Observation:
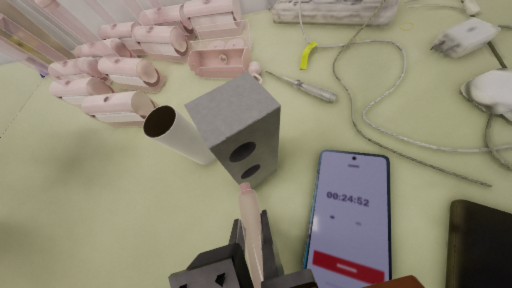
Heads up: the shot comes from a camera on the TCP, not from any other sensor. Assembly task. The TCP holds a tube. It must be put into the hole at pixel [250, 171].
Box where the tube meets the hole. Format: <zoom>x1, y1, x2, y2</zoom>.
<zoom>160, 130, 310, 280</zoom>
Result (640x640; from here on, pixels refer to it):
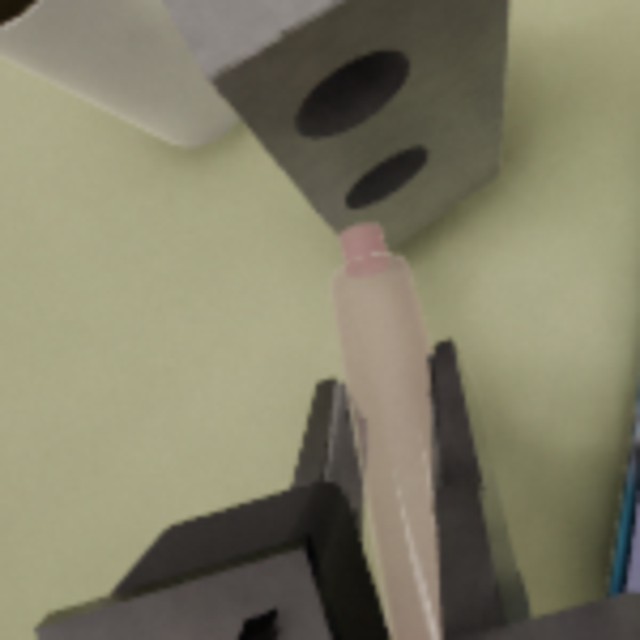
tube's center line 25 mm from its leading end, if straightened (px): (414,320)
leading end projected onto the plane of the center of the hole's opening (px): (352,219)
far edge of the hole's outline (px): (394,192)
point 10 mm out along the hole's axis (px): (410,212)
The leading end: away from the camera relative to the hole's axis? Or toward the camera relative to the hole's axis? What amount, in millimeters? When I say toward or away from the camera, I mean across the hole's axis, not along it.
Can't tell exactly from this view: somewhere between 0.0 mm and 13.0 mm away. I'd look again from closer, or from another side.
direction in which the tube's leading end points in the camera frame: [-0.24, -0.80, 0.54]
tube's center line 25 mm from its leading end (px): (382,334)
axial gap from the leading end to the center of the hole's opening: 3.8 mm
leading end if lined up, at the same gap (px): (396,191)
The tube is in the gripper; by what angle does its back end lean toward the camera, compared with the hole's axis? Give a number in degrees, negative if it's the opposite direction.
5
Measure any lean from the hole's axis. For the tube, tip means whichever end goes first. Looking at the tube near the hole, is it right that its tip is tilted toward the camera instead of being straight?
No
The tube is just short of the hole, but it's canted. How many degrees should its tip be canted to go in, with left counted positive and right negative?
+18°
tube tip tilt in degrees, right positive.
18
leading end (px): (359,232)
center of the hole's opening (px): (387,178)
